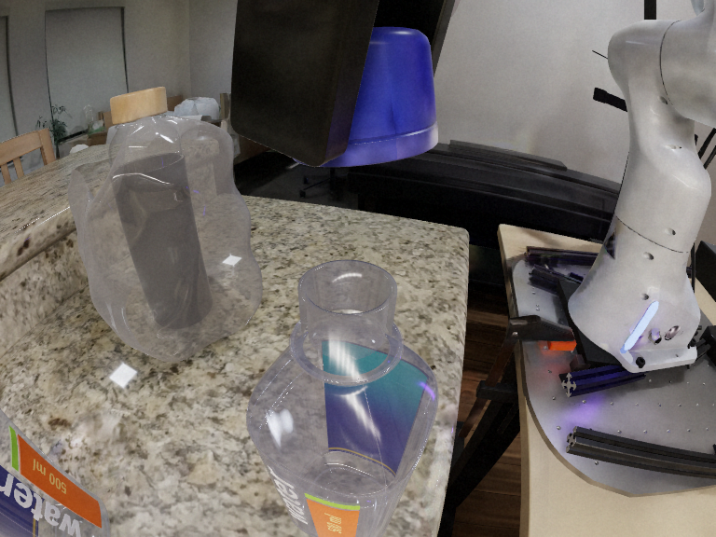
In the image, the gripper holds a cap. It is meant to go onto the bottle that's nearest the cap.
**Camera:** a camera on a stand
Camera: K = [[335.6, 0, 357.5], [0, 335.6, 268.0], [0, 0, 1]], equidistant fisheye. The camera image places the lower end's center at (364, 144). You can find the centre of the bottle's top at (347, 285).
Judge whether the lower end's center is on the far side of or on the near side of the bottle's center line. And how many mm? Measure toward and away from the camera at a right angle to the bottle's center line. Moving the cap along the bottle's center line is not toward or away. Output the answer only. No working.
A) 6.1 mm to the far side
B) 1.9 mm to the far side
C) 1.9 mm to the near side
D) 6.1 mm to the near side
B
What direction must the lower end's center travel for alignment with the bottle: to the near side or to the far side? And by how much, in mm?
Near side, 1.9 mm
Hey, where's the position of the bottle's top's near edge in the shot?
(345, 319)
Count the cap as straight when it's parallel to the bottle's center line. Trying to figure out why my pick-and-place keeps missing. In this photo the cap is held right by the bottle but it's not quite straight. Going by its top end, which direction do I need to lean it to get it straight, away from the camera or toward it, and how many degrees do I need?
Away from the camera, 2.1°
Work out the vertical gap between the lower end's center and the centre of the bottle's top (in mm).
35.0 mm
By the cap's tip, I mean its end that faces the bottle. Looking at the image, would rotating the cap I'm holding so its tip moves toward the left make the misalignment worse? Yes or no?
No
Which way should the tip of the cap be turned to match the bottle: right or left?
Left
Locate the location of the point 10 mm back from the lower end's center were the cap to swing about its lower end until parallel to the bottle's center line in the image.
(366, 98)
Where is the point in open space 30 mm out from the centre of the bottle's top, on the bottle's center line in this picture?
(350, 168)
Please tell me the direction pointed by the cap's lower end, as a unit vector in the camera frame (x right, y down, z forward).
[0.12, 0.81, 0.57]
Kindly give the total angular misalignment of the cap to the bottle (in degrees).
9.2°
